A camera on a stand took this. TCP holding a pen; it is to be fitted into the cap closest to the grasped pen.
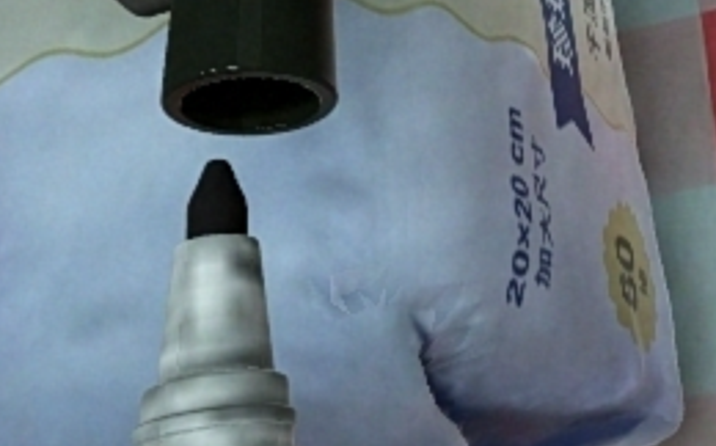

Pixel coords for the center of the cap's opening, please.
(251, 105)
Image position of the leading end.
(217, 161)
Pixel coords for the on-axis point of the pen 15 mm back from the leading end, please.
(216, 334)
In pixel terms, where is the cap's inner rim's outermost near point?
(253, 78)
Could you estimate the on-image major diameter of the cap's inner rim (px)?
138 px
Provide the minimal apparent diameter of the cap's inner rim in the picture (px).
52 px
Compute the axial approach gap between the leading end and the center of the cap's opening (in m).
0.0069 m
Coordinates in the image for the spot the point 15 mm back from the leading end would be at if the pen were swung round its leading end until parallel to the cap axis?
(210, 334)
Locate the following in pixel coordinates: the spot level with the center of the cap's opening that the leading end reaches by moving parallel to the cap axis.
(220, 90)
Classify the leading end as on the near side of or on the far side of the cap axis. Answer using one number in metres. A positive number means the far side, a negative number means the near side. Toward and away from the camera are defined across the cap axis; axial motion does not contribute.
-0.0037
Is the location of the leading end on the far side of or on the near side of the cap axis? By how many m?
Near side, 0.0037 m
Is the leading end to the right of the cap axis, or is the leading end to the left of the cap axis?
Left
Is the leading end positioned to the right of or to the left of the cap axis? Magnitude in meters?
Left, 0.0028 m
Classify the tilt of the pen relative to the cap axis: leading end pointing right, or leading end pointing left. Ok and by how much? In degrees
Left, 2°
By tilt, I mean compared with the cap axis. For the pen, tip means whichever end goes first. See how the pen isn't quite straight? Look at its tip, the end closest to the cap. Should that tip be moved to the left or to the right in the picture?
Right
